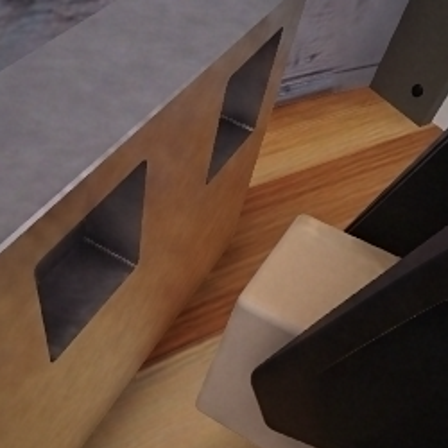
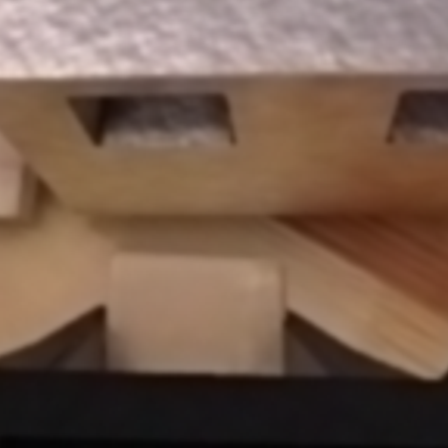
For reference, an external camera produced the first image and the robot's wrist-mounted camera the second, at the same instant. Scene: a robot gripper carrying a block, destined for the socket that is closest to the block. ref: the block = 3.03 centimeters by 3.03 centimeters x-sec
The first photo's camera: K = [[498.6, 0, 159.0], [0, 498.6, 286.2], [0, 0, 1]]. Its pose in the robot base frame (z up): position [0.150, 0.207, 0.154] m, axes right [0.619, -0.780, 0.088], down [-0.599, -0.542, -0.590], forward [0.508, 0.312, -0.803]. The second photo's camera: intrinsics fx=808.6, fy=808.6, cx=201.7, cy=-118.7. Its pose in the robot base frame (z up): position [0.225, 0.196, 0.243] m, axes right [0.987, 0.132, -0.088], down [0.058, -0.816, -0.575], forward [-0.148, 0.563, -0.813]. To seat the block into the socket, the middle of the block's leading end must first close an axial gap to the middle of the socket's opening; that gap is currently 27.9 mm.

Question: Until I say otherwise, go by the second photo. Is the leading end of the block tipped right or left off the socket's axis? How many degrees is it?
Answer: 0°

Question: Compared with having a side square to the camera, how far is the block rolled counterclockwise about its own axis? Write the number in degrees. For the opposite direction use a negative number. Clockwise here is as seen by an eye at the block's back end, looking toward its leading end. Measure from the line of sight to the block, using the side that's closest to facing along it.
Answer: -6

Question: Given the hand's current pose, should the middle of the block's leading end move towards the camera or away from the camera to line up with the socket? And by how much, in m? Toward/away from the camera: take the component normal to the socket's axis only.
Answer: 0.0004 m away

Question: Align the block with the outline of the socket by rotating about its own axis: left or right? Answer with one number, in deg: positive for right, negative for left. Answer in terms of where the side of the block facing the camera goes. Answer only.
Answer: -12

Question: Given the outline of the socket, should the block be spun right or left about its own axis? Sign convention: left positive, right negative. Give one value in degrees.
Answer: 12

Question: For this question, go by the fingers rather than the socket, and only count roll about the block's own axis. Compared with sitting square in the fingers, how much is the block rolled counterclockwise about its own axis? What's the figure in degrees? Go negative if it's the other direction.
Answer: -6
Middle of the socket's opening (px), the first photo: (97, 265)
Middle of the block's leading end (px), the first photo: (245, 308)
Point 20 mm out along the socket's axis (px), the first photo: (188, 316)
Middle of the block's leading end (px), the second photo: (191, 270)
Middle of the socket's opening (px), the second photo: (155, 122)
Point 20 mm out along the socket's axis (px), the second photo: (150, 225)
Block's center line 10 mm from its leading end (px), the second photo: (189, 331)
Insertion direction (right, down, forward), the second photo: [0.02, -0.82, 0.58]
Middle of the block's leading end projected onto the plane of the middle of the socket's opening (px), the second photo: (194, 122)
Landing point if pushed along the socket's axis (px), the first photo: (121, 241)
